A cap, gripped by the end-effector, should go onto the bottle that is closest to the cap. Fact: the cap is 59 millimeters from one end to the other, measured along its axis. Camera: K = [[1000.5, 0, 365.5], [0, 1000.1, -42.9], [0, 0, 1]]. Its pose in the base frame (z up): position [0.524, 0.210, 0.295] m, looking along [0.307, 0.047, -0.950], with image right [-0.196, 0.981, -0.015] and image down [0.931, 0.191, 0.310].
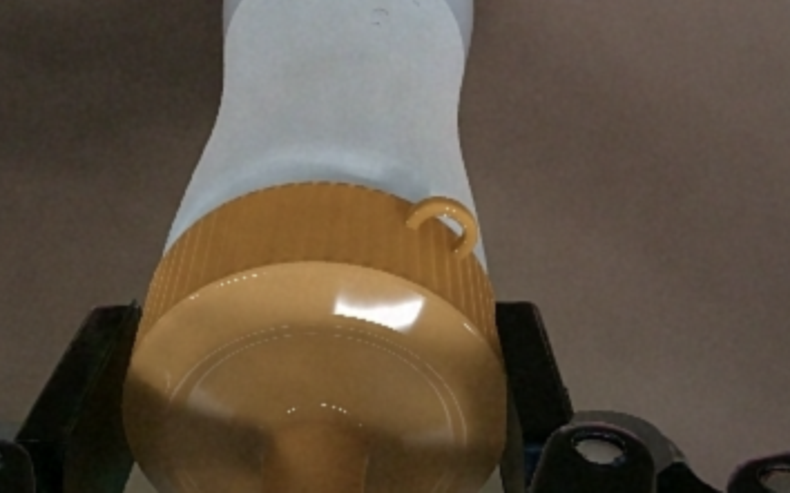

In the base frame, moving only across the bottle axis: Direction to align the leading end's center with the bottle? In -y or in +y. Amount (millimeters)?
-y, 0.1 mm
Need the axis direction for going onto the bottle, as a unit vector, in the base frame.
[0.00, 0.00, -1.00]
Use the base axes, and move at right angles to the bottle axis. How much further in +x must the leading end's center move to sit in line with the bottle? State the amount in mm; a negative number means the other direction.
0.1
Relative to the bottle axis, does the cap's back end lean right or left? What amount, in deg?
Right, 1 degree
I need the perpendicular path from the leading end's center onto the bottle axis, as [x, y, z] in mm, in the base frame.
[0.1, -0.1, 0.0]
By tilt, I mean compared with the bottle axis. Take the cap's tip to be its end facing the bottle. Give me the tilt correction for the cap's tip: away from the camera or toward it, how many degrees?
Away from the camera, 4°
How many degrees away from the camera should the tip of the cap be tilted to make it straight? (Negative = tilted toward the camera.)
4°
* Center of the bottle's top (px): (322, 310)
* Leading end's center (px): (321, 327)
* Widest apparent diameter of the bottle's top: 320 px
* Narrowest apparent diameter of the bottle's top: 268 px
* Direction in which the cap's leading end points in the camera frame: [0.00, -0.38, 0.93]
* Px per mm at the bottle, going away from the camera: 5.4
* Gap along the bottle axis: 4.2 mm
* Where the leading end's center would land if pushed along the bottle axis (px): (323, 309)
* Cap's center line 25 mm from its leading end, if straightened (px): (310, 456)
